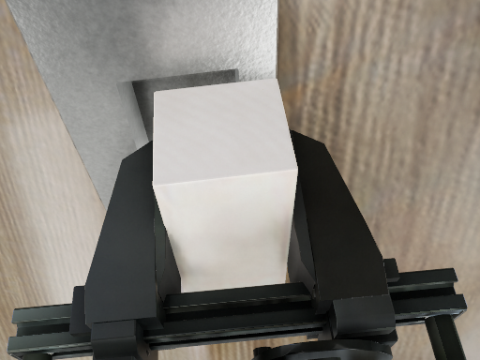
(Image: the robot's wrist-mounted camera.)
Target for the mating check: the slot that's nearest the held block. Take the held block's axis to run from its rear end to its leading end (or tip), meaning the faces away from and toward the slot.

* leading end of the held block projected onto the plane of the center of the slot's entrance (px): (221, 148)

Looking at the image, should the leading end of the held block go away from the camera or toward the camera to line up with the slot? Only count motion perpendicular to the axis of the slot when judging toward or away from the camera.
away

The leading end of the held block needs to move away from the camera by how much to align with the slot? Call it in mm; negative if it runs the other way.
+2.6
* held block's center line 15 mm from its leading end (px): (227, 206)
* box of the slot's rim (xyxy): [114, 68, 246, 218]

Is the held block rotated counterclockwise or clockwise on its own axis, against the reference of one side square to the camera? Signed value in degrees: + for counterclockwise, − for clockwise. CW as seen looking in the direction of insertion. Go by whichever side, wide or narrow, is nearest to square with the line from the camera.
0
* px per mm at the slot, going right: 3.3
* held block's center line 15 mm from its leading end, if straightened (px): (227, 206)
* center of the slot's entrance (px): (192, 156)
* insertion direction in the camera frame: [-0.10, -0.79, 0.60]
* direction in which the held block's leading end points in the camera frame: [-0.10, -0.80, 0.60]
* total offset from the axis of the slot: 9.2 mm
